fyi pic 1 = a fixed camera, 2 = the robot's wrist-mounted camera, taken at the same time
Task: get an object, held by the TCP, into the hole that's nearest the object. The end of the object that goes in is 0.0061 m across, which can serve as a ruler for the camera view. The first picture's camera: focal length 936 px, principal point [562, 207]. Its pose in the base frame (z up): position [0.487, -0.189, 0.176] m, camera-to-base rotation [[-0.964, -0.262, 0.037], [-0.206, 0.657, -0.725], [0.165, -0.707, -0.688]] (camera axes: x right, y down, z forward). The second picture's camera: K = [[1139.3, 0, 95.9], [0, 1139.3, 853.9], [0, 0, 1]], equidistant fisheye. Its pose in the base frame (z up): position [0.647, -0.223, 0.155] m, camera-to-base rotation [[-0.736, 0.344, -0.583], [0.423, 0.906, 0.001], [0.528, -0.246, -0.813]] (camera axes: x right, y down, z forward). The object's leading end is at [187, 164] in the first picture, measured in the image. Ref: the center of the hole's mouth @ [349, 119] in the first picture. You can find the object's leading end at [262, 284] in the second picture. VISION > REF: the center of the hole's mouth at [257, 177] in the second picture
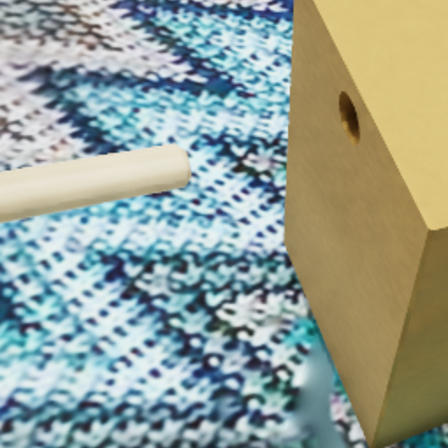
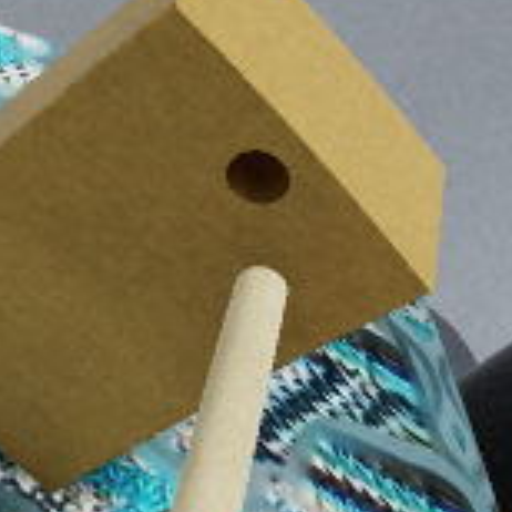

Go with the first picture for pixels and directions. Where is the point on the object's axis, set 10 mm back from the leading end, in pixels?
[106, 178]

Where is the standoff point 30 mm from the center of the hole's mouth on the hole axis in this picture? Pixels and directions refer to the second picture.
[215, 299]

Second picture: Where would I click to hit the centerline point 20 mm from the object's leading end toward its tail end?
[238, 381]

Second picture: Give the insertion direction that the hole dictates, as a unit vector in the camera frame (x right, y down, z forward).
[0.26, -0.87, 0.43]

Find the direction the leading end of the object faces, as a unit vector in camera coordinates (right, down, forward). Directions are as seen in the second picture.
[0.23, -0.85, 0.47]

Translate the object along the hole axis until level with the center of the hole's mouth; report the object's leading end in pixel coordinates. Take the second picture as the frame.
[291, 187]

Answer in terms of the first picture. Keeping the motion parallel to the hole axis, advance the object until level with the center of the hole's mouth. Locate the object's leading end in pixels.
[359, 125]

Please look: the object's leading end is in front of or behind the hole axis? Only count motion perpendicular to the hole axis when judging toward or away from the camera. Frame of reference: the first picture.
in front

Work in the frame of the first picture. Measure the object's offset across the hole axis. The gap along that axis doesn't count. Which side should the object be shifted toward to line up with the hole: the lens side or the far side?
the far side

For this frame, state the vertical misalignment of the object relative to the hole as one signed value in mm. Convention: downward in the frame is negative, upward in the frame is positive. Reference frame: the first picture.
-1.3 mm

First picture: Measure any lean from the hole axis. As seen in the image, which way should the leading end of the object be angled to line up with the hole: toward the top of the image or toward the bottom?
top

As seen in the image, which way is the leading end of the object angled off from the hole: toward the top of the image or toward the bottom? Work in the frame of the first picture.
bottom
